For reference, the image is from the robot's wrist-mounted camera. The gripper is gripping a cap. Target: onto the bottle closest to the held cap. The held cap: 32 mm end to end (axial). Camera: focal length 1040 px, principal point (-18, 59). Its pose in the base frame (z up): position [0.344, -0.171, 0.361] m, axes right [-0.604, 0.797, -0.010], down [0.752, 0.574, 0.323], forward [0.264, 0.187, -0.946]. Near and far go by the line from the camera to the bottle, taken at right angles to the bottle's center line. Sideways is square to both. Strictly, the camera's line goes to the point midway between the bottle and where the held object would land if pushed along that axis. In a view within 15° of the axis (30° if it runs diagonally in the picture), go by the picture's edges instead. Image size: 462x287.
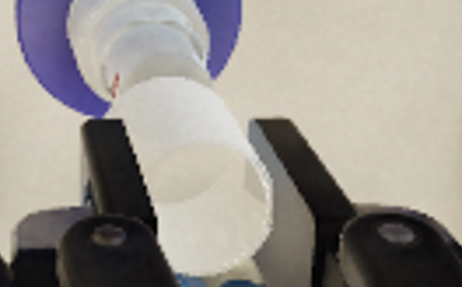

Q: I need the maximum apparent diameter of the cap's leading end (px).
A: 139 px
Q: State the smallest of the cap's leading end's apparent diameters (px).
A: 130 px
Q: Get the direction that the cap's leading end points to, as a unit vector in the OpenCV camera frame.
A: [0.00, -0.23, 0.97]
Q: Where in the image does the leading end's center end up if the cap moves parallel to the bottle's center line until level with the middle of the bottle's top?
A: (165, 139)
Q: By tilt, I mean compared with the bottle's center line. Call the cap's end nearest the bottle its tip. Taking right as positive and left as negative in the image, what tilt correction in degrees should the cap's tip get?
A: 3°
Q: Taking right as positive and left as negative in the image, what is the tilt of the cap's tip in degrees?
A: -3°
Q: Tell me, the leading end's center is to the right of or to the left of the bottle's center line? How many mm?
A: Left, 2.9 mm
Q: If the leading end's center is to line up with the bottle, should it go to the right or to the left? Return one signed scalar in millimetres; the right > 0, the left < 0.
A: 2.9
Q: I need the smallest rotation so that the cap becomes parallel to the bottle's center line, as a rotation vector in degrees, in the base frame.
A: [-3, 5, 0]
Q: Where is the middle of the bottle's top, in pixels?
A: (167, 100)
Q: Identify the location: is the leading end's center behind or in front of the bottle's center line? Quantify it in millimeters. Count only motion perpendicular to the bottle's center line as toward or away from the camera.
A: Behind, 6.9 mm
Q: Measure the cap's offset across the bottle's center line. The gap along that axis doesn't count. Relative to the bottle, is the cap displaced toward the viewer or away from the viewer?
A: Away from the viewer
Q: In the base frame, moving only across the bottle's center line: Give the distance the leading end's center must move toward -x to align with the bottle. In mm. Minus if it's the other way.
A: 5.9
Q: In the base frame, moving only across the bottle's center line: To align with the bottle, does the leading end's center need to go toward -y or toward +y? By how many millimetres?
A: -y, 4.6 mm
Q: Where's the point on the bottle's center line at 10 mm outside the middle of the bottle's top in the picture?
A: (176, 121)
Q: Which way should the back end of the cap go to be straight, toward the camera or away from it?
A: Away from the camera, by 5°.
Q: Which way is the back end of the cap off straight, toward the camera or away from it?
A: Toward the camera, by 5°.
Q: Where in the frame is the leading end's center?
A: (166, 143)
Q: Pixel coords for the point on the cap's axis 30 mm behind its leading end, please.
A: (201, 206)
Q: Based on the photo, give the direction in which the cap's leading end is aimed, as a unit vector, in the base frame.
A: [0.08, 0.05, -1.00]
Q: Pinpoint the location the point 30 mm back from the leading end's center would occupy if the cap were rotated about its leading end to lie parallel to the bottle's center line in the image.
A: (198, 223)
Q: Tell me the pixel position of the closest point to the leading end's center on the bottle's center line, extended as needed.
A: (168, 104)
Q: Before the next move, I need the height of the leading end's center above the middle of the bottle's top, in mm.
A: 2.0 mm
